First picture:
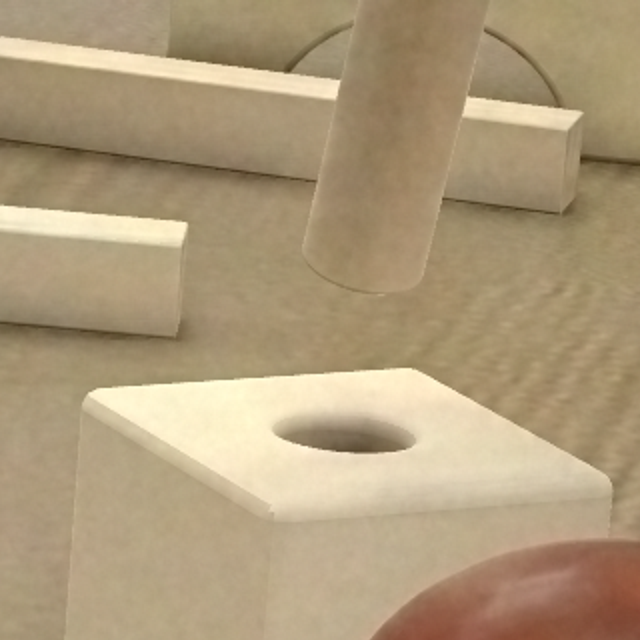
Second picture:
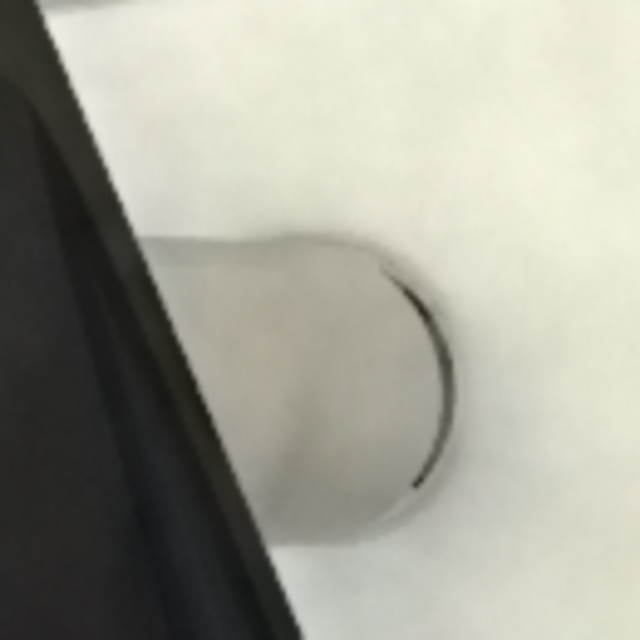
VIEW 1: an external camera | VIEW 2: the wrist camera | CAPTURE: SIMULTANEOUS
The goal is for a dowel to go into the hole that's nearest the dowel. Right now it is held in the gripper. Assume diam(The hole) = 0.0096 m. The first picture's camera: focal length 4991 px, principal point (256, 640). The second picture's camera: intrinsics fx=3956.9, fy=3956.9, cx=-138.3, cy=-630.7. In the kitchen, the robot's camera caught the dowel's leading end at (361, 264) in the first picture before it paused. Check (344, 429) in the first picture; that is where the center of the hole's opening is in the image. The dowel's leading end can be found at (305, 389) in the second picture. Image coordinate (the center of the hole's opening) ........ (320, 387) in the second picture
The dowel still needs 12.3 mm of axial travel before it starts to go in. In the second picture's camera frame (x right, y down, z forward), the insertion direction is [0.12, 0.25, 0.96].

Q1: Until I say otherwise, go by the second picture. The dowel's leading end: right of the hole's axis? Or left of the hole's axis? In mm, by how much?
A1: 0.3 mm left

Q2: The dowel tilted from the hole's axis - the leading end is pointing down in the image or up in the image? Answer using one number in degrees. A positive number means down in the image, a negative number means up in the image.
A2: -1
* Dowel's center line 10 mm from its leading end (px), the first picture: (390, 143)
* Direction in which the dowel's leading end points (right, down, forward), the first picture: [-0.19, 0.81, 0.55]
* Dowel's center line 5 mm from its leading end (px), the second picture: (254, 392)
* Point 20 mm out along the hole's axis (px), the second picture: (311, 385)
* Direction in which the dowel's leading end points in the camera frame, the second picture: [0.40, 0.21, 0.89]
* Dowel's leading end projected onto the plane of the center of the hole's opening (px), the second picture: (311, 390)
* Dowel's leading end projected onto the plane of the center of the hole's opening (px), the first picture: (347, 430)

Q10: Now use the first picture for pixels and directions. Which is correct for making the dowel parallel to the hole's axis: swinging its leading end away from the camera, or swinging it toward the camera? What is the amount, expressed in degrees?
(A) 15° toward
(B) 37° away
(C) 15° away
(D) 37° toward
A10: A

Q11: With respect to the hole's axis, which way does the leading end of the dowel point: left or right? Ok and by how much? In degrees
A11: 7° left
